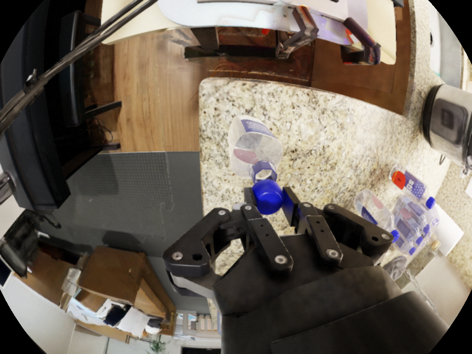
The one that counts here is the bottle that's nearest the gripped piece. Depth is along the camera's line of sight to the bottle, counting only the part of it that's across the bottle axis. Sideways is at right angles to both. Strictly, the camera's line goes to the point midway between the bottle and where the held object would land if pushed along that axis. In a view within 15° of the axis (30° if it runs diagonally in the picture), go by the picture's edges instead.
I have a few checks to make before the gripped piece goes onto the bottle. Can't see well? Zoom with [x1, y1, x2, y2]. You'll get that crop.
[220, 150, 320, 250]
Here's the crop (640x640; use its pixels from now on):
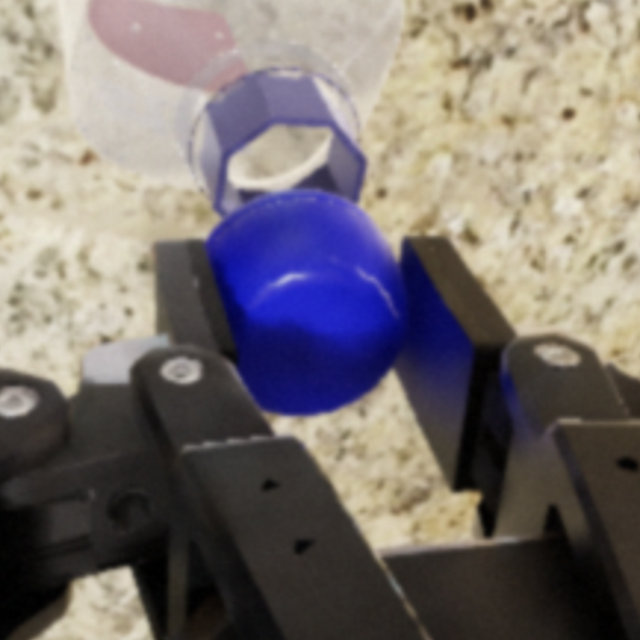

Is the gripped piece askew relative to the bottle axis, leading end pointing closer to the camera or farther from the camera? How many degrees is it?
Farther, 4 deg

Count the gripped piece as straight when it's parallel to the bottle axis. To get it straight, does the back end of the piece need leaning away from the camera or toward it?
Away from the camera

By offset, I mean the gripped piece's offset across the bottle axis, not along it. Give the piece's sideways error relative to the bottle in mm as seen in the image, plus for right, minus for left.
-5.0 mm

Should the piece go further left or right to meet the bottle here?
right

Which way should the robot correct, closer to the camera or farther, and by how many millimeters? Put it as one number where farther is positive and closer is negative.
-5.8 mm

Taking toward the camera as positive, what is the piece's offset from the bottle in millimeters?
-5.8 mm

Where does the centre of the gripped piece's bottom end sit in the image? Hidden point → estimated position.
[290, 271]

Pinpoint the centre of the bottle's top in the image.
[291, 185]

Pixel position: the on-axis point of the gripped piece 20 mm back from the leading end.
[312, 346]

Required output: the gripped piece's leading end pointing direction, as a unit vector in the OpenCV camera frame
[-0.02, -0.46, 0.89]

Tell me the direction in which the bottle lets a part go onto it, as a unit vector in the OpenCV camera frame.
[-0.07, -0.50, 0.86]

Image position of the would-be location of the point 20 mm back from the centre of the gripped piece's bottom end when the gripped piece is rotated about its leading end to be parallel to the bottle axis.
[318, 352]

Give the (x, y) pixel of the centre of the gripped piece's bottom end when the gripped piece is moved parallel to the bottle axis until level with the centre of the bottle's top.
[273, 222]

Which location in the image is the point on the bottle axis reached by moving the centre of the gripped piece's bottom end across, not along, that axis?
[309, 232]
